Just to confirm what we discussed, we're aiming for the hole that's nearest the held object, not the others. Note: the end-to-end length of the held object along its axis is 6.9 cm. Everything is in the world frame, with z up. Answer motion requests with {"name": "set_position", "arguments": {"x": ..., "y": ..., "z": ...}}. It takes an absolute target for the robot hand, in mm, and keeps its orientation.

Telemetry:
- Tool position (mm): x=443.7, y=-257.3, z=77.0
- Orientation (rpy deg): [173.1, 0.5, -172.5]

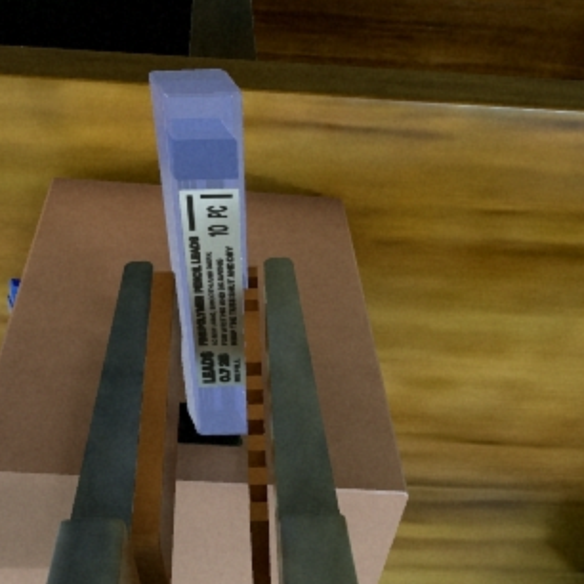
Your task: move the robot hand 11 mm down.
{"name": "set_position", "arguments": {"x": 443.7, "y": -257.3, "z": 66.0}}
